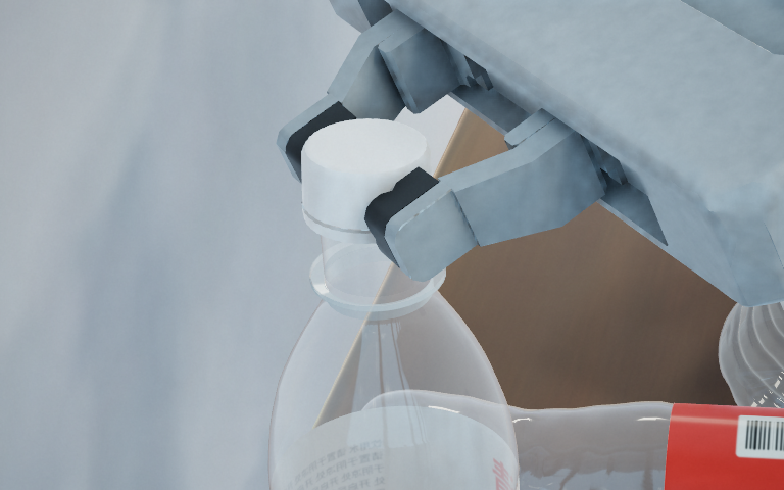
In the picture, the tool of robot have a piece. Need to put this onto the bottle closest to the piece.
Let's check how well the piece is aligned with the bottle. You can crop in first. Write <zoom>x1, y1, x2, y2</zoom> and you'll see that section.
<zoom>230, 110, 520, 400</zoom>
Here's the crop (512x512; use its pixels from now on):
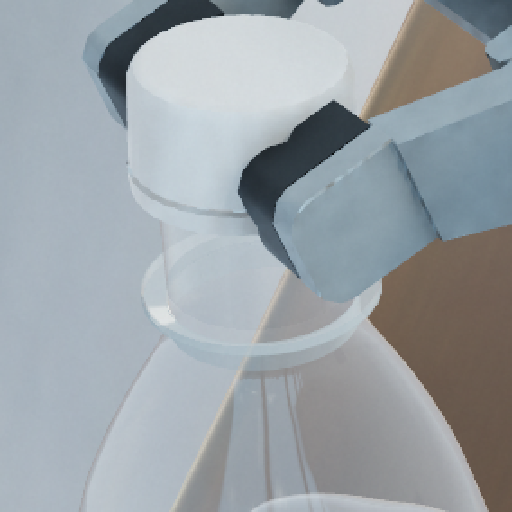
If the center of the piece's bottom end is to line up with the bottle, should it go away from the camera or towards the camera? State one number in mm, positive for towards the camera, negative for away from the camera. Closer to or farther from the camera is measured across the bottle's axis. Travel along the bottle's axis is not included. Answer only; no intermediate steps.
2.1
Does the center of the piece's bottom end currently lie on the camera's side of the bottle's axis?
no
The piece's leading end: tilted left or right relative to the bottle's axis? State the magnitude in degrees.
3° left
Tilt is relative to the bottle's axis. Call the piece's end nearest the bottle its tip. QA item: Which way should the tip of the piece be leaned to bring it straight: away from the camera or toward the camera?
The tip should be leaned 2° away from the camera.
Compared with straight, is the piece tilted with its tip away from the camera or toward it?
It's tilted with its tip toward the camera.
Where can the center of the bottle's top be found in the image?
(261, 278)
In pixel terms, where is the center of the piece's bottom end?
(243, 181)
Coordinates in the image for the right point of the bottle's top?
(381, 268)
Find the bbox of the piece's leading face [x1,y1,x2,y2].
[129, 128, 358, 237]
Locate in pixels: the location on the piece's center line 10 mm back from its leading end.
(241, 115)
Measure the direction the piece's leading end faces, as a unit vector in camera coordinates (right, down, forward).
[0.02, 0.87, 0.49]
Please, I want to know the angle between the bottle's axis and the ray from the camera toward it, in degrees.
58
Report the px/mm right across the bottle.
7.3
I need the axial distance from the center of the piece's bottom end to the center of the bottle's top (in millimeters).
14.3
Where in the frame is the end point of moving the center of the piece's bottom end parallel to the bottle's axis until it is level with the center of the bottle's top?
(251, 270)
